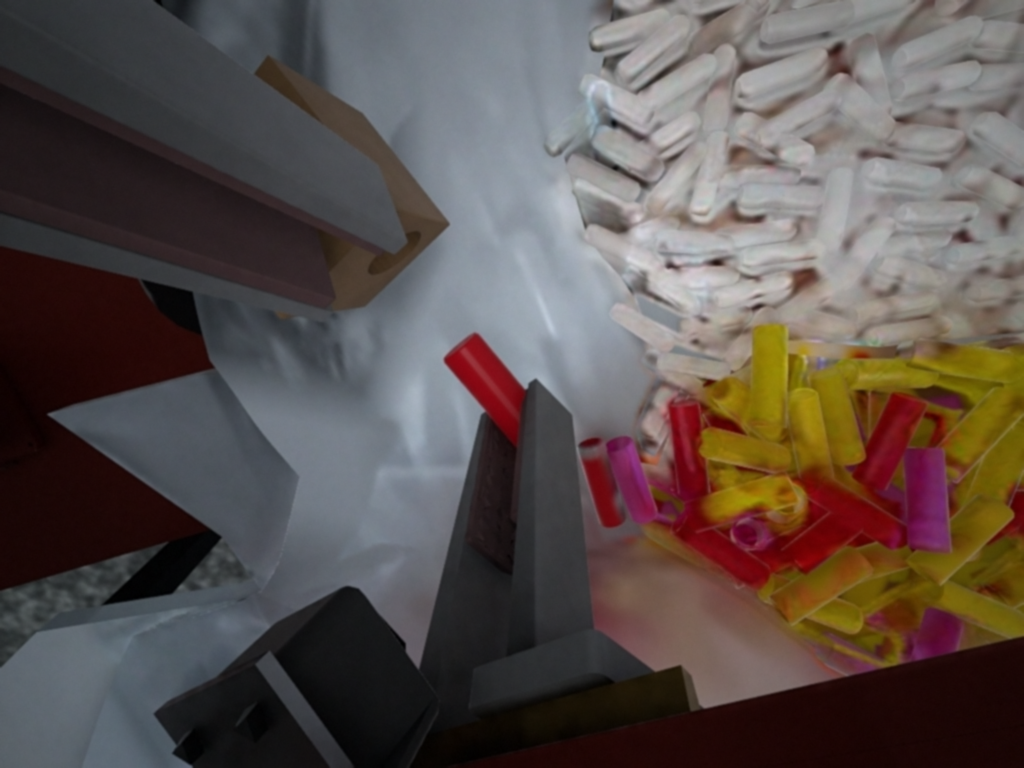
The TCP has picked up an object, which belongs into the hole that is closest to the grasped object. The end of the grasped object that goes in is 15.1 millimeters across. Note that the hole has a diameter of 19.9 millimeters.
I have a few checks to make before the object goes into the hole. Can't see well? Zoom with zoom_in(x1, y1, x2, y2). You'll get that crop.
zoom_in(280, 190, 620, 530)
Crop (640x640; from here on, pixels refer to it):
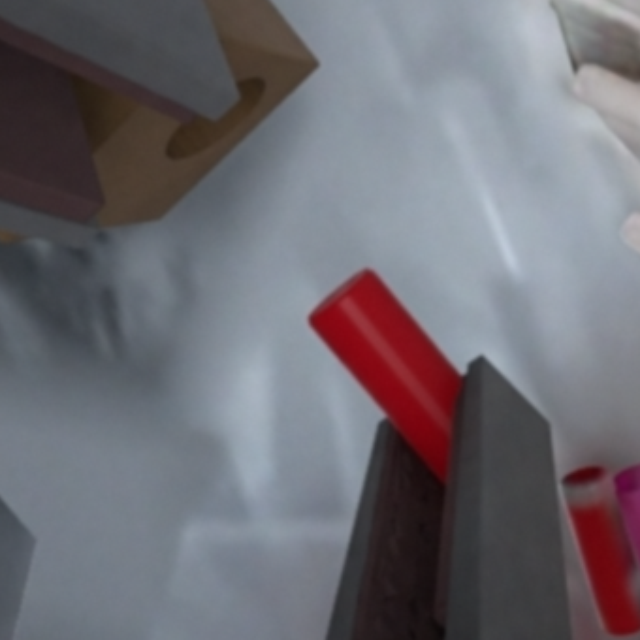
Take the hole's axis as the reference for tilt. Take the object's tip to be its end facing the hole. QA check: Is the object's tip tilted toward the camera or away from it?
The tip is tilted 10.9° toward the camera.
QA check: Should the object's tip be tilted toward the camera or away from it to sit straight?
The tip should be tilted 10.9° away from the camera.
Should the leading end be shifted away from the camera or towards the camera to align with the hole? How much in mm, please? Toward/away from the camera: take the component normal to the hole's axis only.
towards, 9.4 mm
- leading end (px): (337, 292)
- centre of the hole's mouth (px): (216, 119)
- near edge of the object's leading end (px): (340, 296)
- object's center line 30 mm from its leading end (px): (443, 418)
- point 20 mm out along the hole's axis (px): (294, 216)
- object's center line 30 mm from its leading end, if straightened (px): (444, 426)
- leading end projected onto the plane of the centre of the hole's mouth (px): (216, 141)
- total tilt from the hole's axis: 11.0 degrees
